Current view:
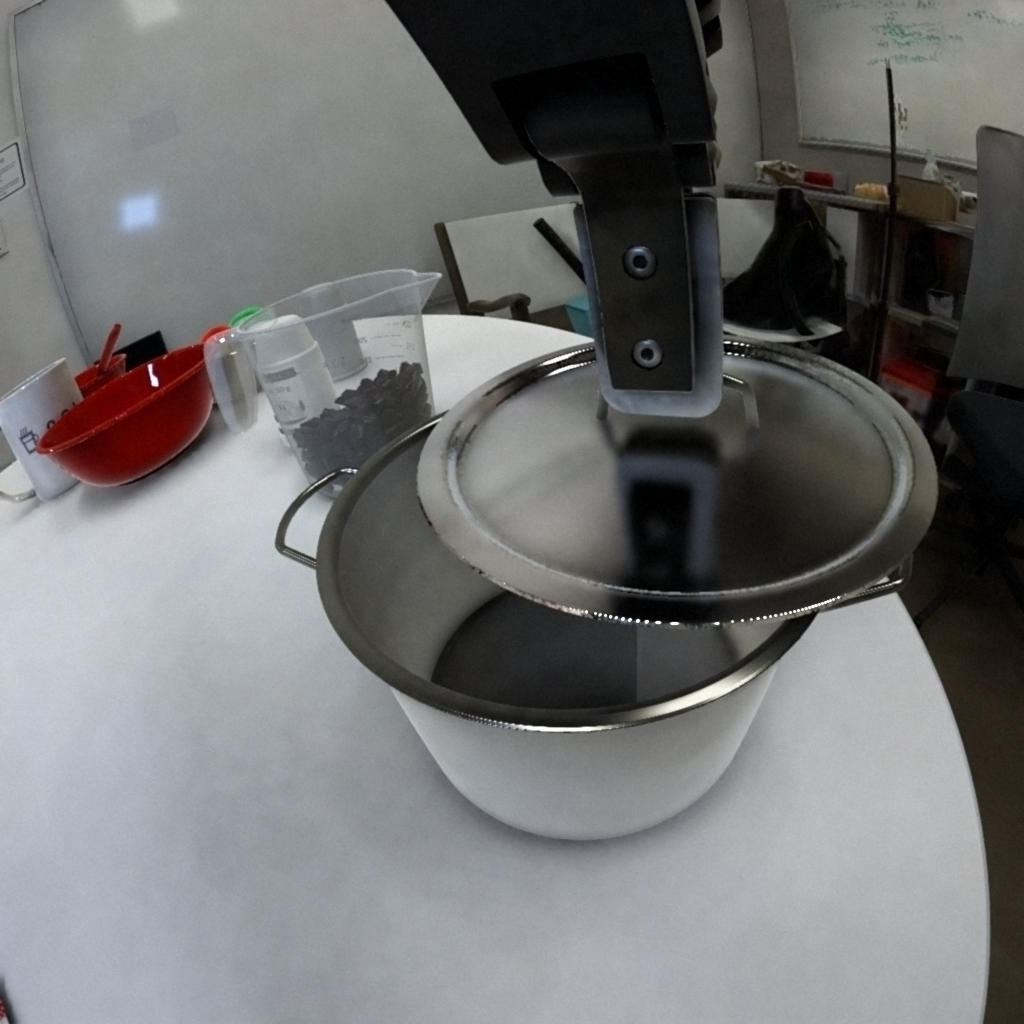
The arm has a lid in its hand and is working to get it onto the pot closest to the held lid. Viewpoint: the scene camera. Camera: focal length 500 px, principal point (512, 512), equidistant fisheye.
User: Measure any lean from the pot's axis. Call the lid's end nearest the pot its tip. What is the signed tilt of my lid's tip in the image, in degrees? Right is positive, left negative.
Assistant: 3°

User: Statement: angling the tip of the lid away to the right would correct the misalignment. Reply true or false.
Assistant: false

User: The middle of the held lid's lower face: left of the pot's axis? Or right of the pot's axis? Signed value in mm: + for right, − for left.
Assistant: 20.0

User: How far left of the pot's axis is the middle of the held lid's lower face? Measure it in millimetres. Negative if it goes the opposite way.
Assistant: -20.0

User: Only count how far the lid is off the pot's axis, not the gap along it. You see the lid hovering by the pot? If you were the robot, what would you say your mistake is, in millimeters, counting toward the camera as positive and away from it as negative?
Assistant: -11.6 mm
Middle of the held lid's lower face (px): (676, 431)
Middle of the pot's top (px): (571, 485)
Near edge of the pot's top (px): (529, 732)
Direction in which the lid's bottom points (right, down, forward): [0.19, 0.78, 0.59]
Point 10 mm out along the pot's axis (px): (567, 437)
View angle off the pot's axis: 55°
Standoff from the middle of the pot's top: 4.7 mm
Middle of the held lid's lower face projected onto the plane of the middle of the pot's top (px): (675, 451)
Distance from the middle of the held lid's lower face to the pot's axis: 23.1 mm
